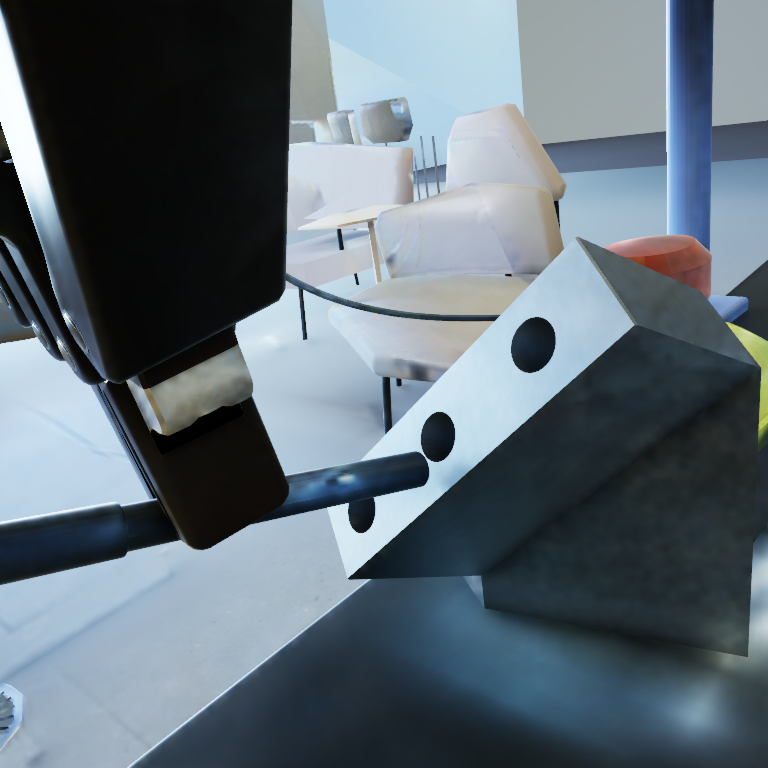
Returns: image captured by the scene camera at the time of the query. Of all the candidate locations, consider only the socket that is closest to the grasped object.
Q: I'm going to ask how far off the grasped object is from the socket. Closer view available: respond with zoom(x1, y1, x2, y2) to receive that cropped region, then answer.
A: zoom(290, 380, 510, 600)
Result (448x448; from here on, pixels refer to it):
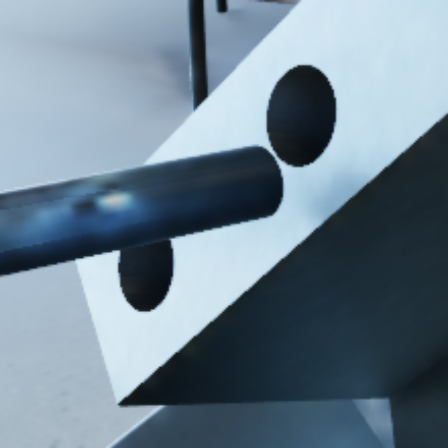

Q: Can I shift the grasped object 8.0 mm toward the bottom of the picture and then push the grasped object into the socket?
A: Not yet. That move goes the wrong way. Tilt the grasped object's rear end 13° toward the top of the picture and 3° toward the viewer, pivoting on its leading end. Move the grasped object 8.0 mm toward the top of the picture. Then guide it straight in.

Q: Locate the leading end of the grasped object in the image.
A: (262, 180)

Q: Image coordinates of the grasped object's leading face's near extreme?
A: (285, 184)

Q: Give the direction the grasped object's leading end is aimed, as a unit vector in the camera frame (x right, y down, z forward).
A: [0.81, -0.09, 0.58]

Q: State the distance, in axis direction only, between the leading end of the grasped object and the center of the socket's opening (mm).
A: 4.4 mm

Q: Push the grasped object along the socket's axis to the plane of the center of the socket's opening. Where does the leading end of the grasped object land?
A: (290, 183)

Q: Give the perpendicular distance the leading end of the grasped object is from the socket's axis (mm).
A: 8.0 mm
